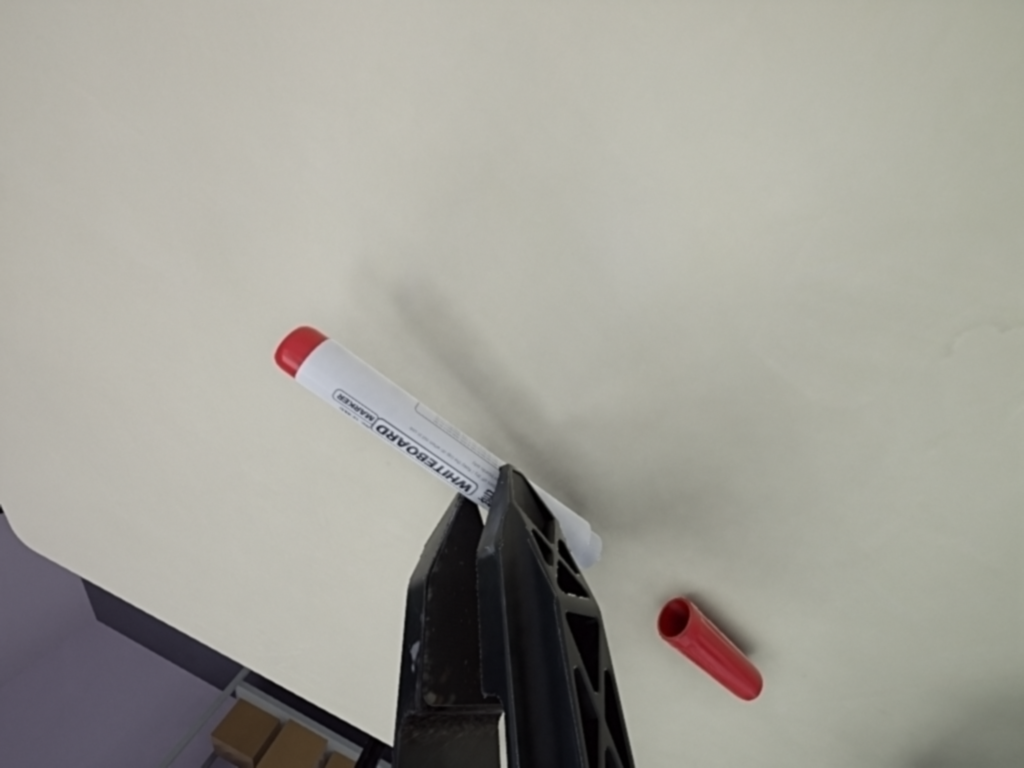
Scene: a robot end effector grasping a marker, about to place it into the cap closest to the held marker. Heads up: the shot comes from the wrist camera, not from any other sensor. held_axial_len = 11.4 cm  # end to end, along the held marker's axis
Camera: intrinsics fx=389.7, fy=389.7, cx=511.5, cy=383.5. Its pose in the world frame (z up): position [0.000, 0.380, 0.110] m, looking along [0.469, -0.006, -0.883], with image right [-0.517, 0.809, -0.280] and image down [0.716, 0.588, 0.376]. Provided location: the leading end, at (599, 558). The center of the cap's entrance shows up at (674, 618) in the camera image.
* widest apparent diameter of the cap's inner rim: 39 px
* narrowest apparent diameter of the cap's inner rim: 28 px
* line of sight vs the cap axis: 52.4°
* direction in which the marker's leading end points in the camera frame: [0.77, 0.60, 0.20]
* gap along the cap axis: 34.8 mm
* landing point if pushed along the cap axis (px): (676, 626)
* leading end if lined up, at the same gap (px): (598, 551)
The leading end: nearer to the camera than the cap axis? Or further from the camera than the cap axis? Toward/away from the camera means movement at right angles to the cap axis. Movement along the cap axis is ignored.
nearer
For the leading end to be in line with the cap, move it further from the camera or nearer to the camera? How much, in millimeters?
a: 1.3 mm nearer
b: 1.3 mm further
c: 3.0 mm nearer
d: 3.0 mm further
d
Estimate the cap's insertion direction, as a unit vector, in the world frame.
[0.11, 0.99, 0.00]
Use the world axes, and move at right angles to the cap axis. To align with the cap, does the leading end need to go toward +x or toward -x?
+x
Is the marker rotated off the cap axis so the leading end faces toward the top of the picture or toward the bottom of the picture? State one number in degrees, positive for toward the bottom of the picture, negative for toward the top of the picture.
-5.4
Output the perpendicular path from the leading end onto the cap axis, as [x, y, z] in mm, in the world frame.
[0.7, -0.1, -3.3]
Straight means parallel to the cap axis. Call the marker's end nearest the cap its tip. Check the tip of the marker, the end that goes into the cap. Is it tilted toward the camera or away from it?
Away from it
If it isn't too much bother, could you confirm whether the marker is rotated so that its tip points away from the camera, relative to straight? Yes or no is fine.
Yes
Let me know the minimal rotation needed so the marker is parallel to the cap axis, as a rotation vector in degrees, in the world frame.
[10, -1, 1]
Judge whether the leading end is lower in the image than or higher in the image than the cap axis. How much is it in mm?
lower, 1.5 mm
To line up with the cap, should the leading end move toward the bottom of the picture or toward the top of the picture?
up
